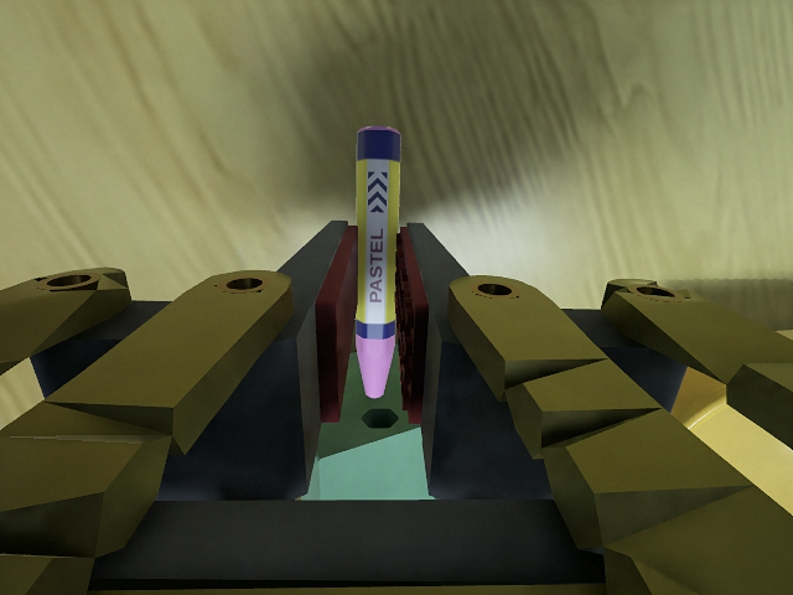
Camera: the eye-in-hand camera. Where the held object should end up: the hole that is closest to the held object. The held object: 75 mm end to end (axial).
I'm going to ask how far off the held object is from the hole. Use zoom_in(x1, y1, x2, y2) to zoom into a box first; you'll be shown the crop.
zoom_in(250, 260, 520, 530)
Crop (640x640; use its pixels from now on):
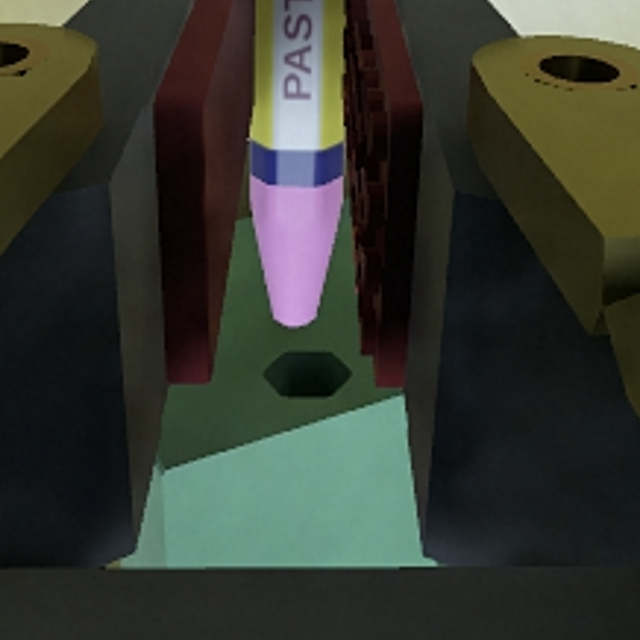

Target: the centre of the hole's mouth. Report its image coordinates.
(307, 373)

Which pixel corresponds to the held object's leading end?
(294, 320)

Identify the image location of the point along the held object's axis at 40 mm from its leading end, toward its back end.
(299, 7)

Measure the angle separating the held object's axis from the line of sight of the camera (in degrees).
64 degrees

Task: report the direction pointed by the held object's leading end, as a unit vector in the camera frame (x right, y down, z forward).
[-0.03, 0.98, 0.21]

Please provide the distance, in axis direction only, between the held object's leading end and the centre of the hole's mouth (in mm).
12.4 mm

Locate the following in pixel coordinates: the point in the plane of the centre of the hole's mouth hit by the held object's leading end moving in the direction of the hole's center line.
(294, 404)

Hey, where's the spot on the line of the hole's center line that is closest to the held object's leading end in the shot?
(307, 292)

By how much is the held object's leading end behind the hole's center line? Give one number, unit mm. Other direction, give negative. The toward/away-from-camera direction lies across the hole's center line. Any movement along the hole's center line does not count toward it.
-7.0

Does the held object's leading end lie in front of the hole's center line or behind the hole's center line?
In front

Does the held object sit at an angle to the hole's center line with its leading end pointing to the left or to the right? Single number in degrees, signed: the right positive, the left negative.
-1

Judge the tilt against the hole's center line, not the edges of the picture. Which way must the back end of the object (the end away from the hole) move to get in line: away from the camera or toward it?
Toward it
